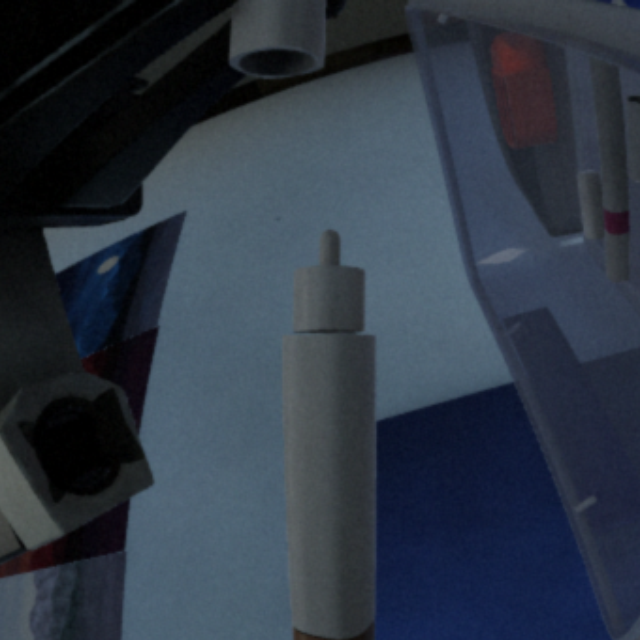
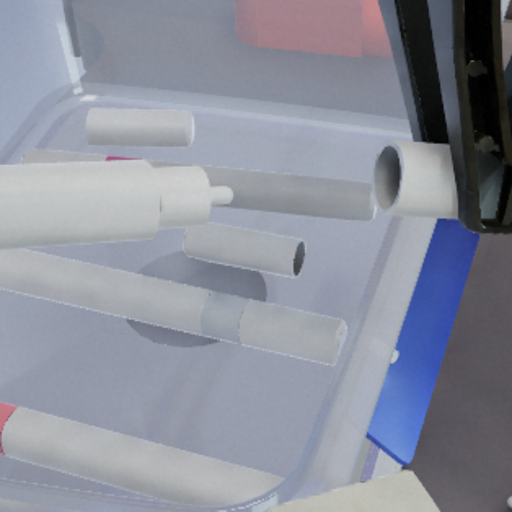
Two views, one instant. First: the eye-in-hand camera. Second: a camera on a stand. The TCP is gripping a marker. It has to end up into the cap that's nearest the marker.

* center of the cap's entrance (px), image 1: [276, 63]
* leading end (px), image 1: [330, 229]
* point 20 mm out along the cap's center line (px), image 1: [274, 191]
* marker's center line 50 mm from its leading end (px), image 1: [332, 561]
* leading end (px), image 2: [232, 194]
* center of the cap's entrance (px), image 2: [387, 177]
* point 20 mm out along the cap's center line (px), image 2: [278, 169]
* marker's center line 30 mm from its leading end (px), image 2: [61, 203]
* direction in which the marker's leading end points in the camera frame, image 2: [0.88, -0.07, 0.47]
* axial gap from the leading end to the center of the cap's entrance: 2.6 cm
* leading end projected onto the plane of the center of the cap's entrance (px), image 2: [370, 202]
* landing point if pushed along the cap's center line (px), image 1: [331, 66]
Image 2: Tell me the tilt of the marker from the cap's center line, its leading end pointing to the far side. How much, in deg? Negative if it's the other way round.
8
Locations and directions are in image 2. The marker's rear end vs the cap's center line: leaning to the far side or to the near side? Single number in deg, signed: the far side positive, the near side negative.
-8
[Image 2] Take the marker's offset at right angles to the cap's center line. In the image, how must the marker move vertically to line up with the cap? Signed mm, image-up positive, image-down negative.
+5 mm
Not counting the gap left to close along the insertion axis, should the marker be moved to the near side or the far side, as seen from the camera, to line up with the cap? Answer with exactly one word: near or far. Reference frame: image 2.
near
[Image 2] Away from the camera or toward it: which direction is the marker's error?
Away from the camera.
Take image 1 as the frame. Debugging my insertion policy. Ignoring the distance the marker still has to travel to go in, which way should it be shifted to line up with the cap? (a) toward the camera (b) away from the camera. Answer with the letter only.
a
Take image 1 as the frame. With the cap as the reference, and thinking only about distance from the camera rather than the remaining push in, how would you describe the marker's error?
Further from the camera than the target
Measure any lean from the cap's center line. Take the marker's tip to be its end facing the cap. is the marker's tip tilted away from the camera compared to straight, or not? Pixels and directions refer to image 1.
yes
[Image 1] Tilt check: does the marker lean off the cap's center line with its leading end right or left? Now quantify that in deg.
right, 1 degree
